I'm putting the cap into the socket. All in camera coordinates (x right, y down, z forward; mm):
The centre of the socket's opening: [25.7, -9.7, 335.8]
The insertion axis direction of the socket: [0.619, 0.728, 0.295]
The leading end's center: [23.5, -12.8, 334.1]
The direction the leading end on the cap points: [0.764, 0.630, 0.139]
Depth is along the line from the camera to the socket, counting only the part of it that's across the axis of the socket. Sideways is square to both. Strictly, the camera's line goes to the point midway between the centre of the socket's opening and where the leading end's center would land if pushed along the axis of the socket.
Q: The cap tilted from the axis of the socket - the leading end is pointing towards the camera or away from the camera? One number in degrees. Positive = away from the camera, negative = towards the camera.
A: -8
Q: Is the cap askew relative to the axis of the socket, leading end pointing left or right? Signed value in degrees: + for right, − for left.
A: 11
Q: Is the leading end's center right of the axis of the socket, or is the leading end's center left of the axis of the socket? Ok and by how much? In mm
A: 0.3 mm right
